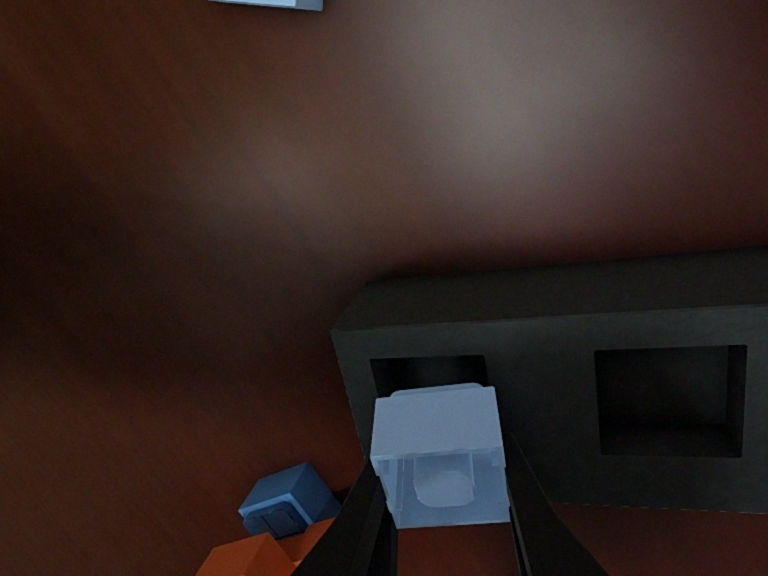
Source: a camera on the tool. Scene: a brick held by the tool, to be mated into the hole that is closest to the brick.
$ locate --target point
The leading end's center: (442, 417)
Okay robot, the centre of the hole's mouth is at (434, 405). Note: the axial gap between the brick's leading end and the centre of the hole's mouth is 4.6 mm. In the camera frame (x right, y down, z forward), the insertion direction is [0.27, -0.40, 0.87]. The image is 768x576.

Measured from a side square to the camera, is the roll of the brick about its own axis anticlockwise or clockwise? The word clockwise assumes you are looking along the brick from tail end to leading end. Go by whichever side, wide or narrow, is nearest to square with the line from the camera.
Anticlockwise
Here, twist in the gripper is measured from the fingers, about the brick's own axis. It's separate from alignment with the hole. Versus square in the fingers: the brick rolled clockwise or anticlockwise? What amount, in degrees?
1° anticlockwise
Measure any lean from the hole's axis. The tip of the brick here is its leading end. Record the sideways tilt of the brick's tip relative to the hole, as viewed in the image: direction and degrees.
Left, 14°
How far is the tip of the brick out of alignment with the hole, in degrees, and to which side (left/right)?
14 degrees, left
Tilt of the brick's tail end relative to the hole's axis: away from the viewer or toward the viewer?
Away
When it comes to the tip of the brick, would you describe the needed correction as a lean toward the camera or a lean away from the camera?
Away
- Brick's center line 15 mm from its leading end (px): (443, 461)
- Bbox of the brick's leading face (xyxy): [387, 380, 492, 450]
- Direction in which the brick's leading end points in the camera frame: [0.06, -0.58, 0.81]
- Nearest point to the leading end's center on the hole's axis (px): (431, 415)
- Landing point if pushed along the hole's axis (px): (444, 407)
